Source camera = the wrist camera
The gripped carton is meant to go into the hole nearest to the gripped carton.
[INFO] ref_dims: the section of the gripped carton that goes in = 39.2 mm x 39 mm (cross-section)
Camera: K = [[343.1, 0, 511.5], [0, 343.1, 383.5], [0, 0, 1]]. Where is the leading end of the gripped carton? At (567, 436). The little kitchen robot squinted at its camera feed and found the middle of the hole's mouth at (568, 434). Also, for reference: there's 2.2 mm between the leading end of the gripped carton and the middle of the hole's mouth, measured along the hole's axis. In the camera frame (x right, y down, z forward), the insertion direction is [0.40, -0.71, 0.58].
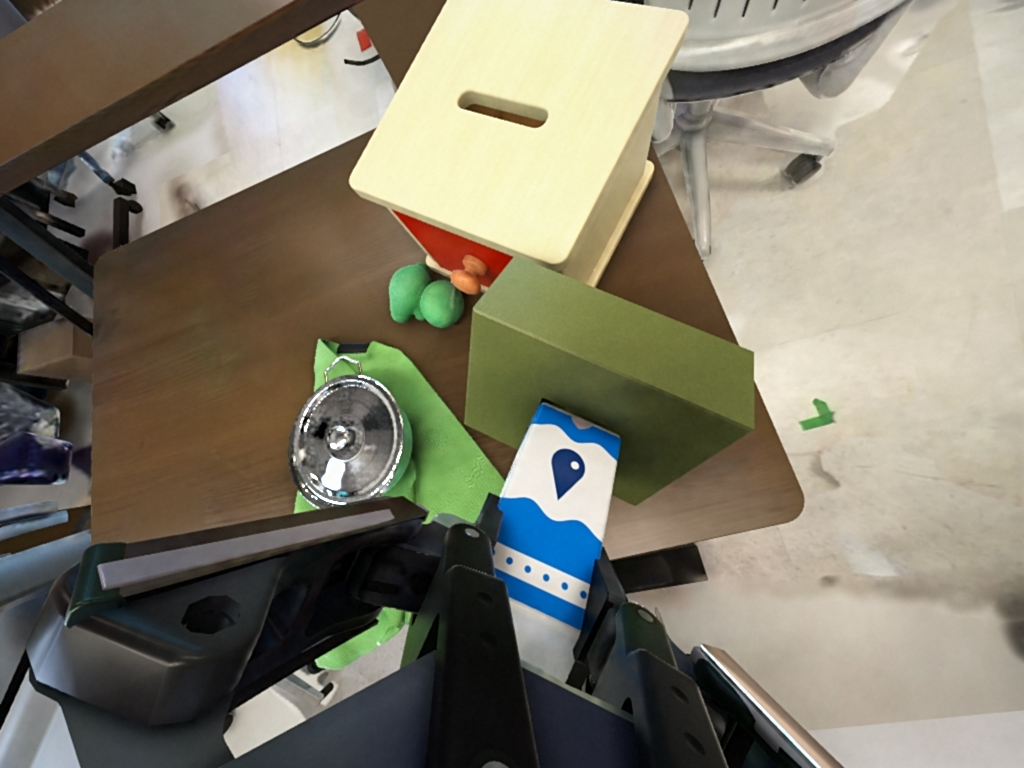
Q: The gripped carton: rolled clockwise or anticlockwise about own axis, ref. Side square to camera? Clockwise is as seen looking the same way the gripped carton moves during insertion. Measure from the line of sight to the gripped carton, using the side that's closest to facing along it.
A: clockwise
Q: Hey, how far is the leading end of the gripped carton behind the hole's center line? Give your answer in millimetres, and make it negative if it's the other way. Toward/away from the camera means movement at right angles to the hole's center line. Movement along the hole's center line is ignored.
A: -2
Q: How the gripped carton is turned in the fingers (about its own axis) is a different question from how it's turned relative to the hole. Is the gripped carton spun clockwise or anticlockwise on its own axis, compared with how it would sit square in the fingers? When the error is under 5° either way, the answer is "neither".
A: neither
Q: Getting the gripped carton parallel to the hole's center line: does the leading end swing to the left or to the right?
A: right
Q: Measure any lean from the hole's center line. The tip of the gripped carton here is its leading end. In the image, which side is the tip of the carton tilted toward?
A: Left
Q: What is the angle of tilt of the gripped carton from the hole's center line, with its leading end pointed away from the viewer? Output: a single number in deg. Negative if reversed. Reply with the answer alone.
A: 4
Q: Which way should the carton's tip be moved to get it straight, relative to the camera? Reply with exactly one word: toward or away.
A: toward
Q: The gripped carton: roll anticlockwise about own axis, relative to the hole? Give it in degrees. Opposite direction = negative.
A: -1
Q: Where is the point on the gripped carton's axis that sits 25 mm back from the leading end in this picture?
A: (553, 481)
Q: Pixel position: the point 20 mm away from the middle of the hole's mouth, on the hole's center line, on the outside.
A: (555, 469)
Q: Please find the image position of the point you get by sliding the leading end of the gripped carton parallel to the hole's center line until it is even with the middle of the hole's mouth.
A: (569, 432)
